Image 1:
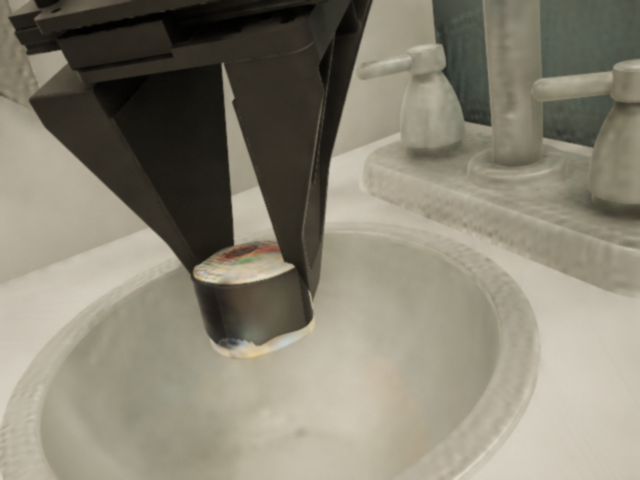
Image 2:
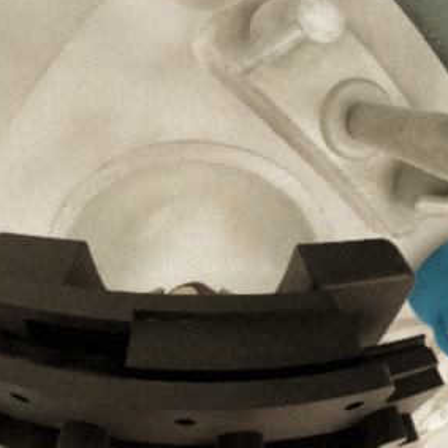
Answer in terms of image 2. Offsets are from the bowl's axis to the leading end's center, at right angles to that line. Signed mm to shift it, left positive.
2 mm
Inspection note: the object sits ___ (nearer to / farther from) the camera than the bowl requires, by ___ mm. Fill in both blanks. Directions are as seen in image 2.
Farther from, 7 mm
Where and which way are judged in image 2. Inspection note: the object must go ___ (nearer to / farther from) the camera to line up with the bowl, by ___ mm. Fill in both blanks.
Nearer to, 7 mm
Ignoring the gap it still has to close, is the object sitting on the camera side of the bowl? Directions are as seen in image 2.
No
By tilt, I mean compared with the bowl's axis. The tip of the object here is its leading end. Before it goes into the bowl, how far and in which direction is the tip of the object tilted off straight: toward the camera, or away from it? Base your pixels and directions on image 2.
9° away from the camera
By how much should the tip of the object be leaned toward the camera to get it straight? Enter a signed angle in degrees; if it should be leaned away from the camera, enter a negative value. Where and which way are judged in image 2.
9°
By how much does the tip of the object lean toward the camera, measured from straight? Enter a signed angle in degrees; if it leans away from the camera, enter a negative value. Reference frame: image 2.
-9°
